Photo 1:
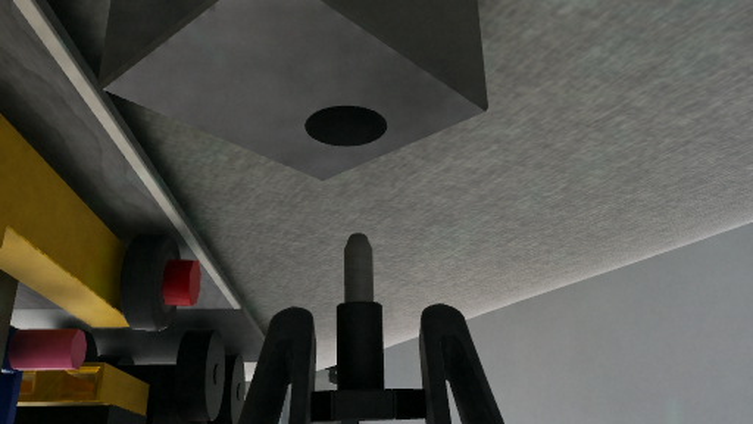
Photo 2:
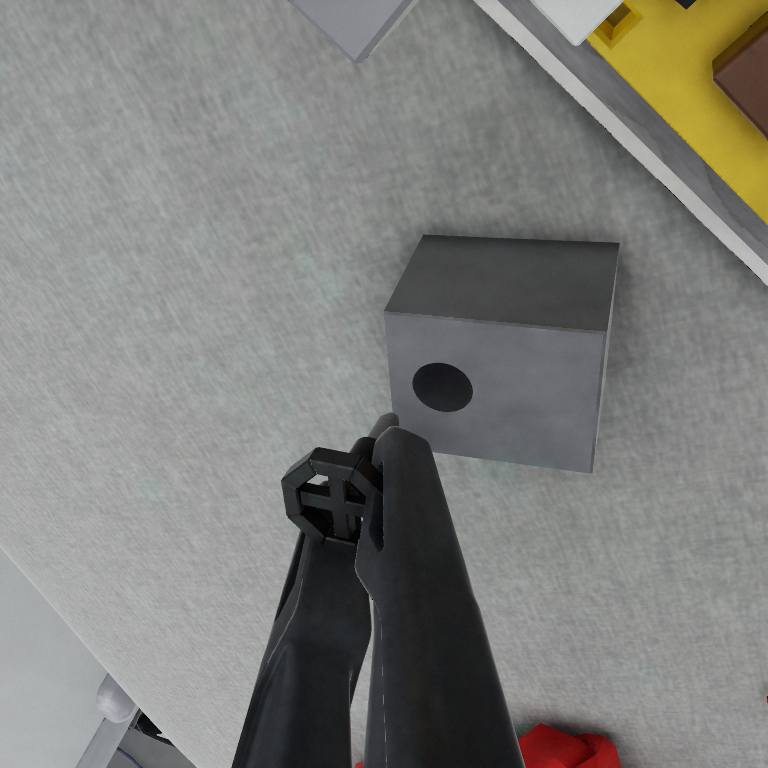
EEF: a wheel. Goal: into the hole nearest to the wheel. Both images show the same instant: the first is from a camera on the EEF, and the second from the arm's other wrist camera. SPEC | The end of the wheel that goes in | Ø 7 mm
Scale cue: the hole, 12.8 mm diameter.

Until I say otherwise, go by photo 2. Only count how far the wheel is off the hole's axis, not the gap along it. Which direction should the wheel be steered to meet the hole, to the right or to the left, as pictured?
It should be steered to the right.

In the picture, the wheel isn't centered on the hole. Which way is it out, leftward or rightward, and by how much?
Leftward, 7 mm

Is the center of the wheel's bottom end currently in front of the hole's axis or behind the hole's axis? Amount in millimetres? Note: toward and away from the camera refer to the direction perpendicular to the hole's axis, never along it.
1 mm in front

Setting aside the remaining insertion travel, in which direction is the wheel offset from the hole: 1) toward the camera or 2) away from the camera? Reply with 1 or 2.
1

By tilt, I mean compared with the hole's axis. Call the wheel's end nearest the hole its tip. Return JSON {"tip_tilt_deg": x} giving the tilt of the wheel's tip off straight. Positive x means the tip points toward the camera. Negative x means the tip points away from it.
{"tip_tilt_deg": -2}
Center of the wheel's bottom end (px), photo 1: (358, 234)
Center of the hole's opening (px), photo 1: (346, 127)
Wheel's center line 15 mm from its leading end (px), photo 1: (359, 331)
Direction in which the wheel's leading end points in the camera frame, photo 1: [-0.03, -0.96, 0.28]
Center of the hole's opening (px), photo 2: (442, 387)
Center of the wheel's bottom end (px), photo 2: (392, 417)
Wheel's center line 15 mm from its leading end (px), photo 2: (364, 464)
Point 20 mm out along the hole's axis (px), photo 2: (418, 451)
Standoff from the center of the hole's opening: 15 mm
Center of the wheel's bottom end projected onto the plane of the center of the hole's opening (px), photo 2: (412, 370)
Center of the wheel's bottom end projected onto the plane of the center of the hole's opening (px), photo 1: (356, 147)
